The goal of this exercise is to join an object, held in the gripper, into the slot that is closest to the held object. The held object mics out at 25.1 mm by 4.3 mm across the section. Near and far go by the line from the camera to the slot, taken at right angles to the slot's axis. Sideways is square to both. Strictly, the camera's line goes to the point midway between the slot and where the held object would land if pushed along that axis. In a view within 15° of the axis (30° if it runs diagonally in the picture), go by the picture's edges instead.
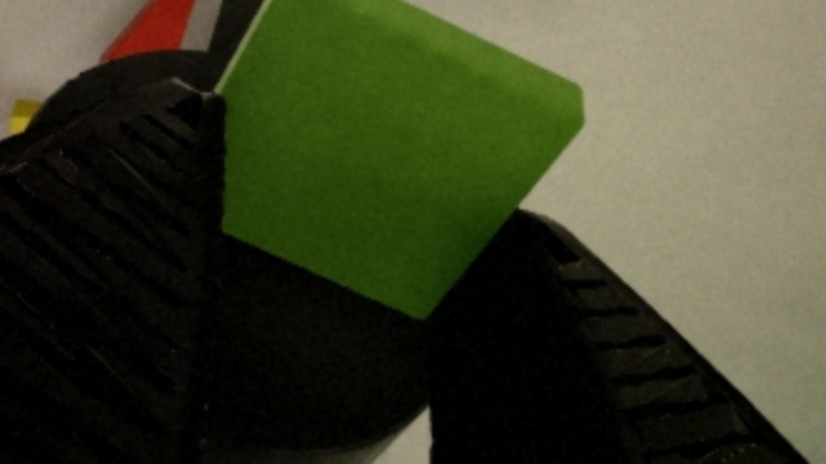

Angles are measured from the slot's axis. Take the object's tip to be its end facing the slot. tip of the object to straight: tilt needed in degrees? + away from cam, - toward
+6°

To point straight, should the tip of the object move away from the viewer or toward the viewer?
away

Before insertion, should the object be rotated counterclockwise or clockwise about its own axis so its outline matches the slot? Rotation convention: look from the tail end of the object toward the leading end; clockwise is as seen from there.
Counterclockwise

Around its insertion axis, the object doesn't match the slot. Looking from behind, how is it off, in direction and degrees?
Clockwise by 5°

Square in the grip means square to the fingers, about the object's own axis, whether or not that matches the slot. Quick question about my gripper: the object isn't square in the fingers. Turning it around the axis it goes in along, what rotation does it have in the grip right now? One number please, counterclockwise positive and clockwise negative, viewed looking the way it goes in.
-7°

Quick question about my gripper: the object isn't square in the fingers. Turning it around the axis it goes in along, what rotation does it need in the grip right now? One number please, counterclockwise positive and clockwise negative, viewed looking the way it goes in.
7°

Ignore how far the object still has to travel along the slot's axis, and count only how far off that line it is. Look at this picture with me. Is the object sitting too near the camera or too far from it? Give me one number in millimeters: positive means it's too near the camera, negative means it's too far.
+5.2 mm

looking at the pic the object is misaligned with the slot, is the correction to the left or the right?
to the left
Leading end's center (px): [295, 248]
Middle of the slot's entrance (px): [250, 228]
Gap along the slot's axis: 6.8 mm
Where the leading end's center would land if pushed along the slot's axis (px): [265, 290]
